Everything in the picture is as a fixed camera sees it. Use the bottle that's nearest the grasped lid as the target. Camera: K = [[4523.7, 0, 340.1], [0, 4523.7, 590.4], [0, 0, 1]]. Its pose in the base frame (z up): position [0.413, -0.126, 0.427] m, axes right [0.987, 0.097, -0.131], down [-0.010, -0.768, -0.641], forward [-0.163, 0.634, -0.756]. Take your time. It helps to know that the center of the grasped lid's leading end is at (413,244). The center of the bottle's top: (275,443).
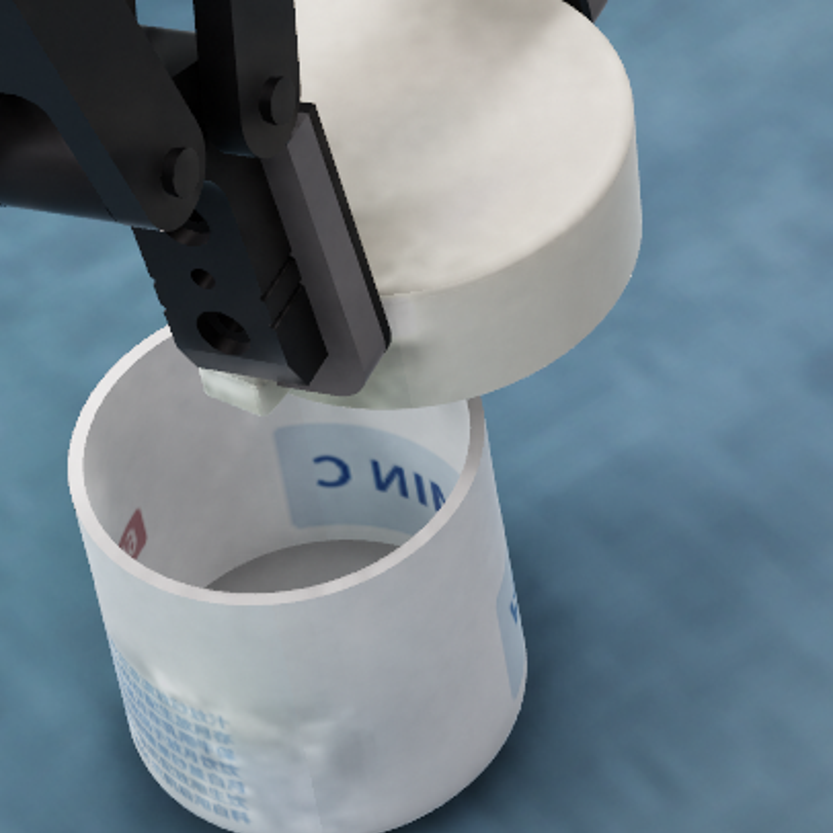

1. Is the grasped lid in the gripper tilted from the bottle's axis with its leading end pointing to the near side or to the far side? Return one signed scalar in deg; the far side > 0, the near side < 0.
-1.4
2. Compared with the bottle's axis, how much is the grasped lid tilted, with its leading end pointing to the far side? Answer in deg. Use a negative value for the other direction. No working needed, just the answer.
-1.4
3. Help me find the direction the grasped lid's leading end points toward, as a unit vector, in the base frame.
[0.02, -0.02, -1.00]
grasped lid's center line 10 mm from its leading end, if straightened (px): (403,183)
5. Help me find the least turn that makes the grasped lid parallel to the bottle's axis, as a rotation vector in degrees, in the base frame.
[1, 1, 0]
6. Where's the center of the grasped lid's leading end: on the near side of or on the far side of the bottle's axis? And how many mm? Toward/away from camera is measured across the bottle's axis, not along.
17.0 mm to the far side
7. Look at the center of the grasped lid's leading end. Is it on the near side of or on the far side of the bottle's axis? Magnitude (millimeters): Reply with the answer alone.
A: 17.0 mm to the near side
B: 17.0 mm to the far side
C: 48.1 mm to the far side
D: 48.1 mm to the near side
B
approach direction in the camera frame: [0.13, 0.64, 0.76]
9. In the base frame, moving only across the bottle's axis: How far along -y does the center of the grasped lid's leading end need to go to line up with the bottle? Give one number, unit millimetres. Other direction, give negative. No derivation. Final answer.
21.2
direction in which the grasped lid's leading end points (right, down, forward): [0.14, 0.66, 0.74]
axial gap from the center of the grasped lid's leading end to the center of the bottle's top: 10.4 mm
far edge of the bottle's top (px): (249,294)
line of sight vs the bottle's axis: 42.9°
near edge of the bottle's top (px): (303,601)
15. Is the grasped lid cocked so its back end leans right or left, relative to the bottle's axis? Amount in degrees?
0.6° left
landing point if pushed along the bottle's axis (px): (424,306)
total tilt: 1.5°
